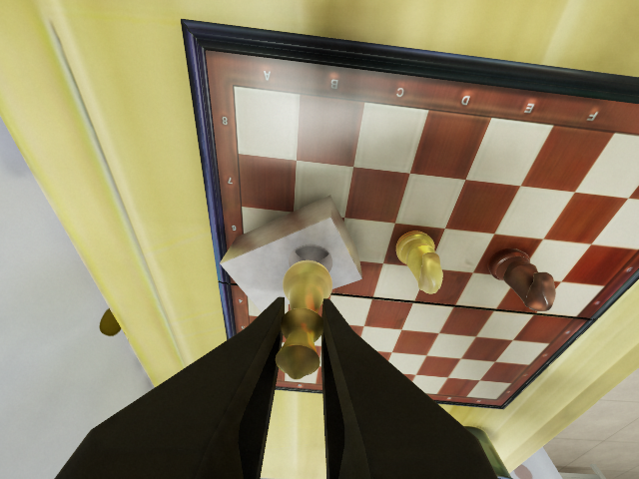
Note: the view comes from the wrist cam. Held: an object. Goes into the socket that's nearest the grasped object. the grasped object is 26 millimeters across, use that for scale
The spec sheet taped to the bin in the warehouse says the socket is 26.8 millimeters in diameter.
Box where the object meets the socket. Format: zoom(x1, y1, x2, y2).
zoom(210, 219, 470, 479)
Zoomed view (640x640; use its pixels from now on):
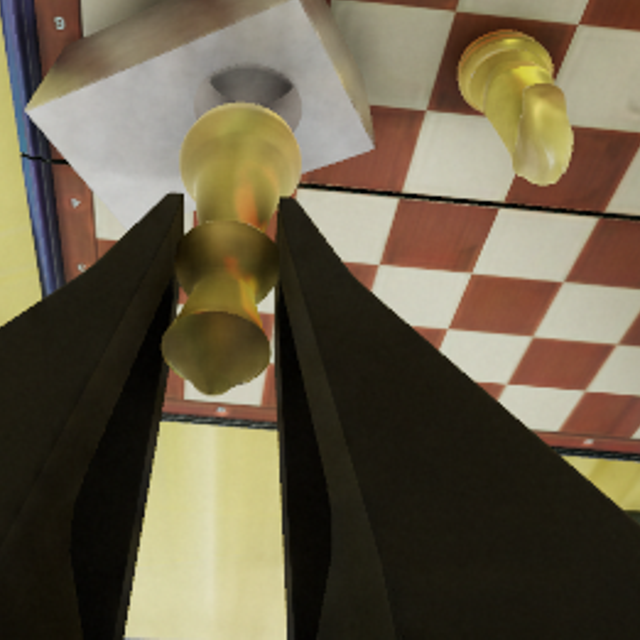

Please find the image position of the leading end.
(242, 149)

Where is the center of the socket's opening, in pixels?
(247, 109)

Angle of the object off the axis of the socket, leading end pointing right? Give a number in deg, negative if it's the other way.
0.7

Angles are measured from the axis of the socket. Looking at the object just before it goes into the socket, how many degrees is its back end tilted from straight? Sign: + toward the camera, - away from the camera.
+5.9°

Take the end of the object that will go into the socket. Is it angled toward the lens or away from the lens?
Away from the lens

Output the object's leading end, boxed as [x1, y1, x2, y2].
[186, 100, 297, 194]

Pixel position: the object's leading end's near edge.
(247, 100)

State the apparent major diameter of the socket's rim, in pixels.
109

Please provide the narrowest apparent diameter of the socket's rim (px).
87

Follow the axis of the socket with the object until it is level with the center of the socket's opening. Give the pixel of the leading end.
(246, 103)

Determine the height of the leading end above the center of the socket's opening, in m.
0.0172

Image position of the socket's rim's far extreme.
(243, 151)

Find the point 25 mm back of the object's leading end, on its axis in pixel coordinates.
(232, 227)

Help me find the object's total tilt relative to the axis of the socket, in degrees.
6.0
